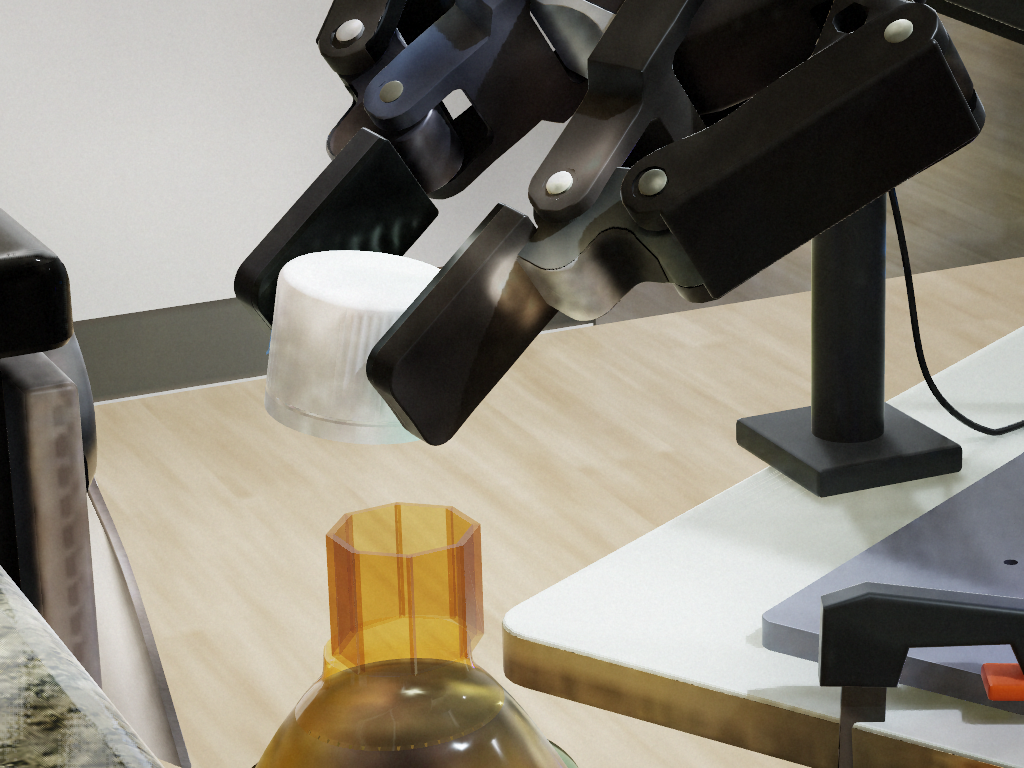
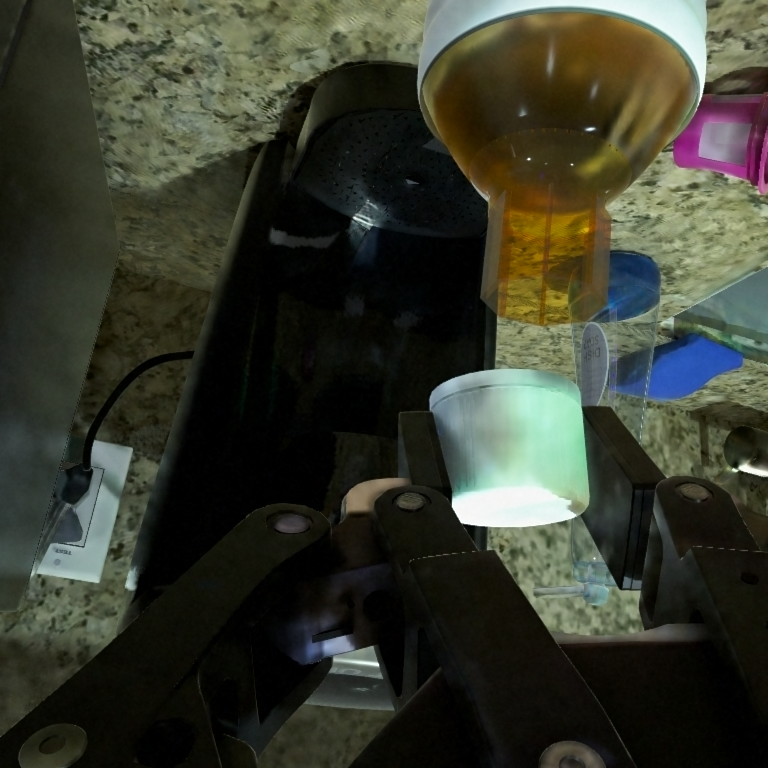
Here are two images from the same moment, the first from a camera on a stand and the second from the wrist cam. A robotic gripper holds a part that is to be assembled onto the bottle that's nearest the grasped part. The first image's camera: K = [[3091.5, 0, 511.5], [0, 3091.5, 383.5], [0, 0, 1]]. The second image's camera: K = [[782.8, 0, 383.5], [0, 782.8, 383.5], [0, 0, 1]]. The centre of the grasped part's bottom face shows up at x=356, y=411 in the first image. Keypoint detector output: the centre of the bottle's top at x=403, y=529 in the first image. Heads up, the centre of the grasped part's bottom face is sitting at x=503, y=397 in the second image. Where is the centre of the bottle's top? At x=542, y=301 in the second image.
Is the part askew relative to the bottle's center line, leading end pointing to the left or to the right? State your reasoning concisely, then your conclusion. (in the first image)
Leading end at x=356, y=411
20 mm back along its center line: x=366, y=301
If it were straight, that would be at x=350, y=299
The difference has a component of 15.8 px to the right
At about 5.9 px/mm, that's 15.8 / 5.9 = 2.7 mm
Its tail end leans asin(2.7 / 20) = 8° that way, so its leading end points to the left
Final answer: left
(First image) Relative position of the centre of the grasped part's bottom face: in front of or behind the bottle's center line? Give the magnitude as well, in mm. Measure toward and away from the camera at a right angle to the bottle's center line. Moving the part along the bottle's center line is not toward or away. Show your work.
The first image: leading end at x=356, y=411, bottle at x=403, y=529
The second image: leading end at x=503, y=397, bottle at x=542, y=301
Let g be the gap along the axis, d the offset away from the first image's camera, and s the offset to the right in the first image
s ≈ -7.2 mm
In the first image it looks 20.6 mm out along the axis: 0.93 g + 0.36 d = 20.6
In the second image it looks 20.7 mm out along the axis: 0.9 g - 0.32 d - 0.28 s = 20.7
Solving: g = 21.4 mm, d = 1.9 mm
Final answer: 1.9 mm behind
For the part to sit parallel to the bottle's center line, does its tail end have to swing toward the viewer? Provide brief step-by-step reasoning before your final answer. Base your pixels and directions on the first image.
Leading end at x=356, y=411
20 mm back along its center line: x=366, y=301
If it were straight, that would be at x=350, y=299
The difference has a component of 1.1 px toward the viewer
At about 1.73 px/mm, that's 1.1 / 1.73 = 0.6 mm
Its tail end leans asin(0.6 / 20) = 2° that way, so its leading end points away from the viewer
Final answer: no
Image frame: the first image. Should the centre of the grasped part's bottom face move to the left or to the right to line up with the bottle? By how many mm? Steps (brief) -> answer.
Leading end at x=356, y=411, bottle at x=403, y=529
Gap along the axis ≈ 21.4 mm
Pushed straight on, it lands at x=361, y=527
Its miss has a component of 41.2 px to the left
Scale that way ≈ 5.76 px/mm
Offset = 41.2 / 5.76 = 7.2 mm
Final answer: 7.2 mm right
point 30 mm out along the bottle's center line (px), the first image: x=395, y=365
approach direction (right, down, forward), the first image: [0.03, 0.95, 0.32]
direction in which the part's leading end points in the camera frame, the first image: [-0.11, 0.93, 0.34]
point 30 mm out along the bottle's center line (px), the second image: x=532, y=435
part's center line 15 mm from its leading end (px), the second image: x=506, y=465
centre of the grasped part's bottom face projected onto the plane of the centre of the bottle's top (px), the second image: x=511, y=306
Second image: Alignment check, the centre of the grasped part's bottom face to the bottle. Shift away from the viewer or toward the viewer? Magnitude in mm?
3.5 mm toward
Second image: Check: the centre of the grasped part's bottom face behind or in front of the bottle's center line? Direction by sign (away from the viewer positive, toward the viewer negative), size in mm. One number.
3.5
